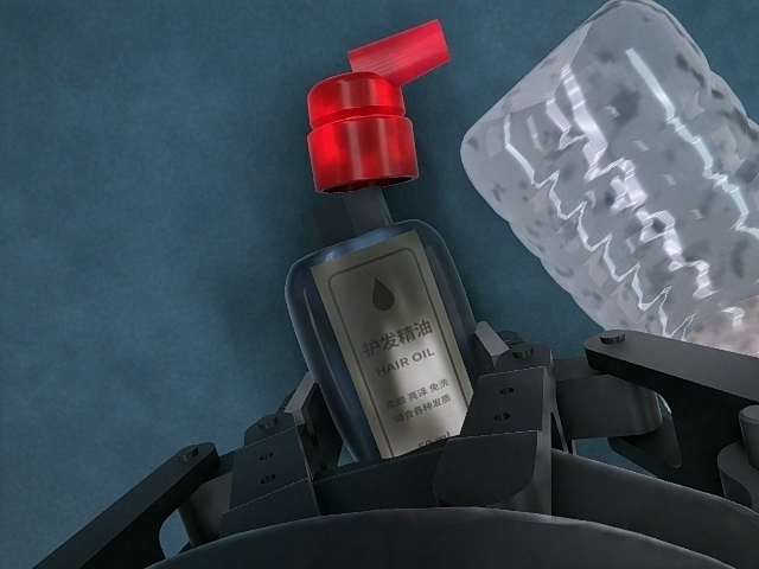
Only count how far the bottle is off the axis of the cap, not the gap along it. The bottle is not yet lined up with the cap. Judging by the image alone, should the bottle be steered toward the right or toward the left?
Toward the right
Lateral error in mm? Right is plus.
-9.1 mm
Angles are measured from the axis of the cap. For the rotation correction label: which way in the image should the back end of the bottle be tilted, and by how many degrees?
Left, 11°
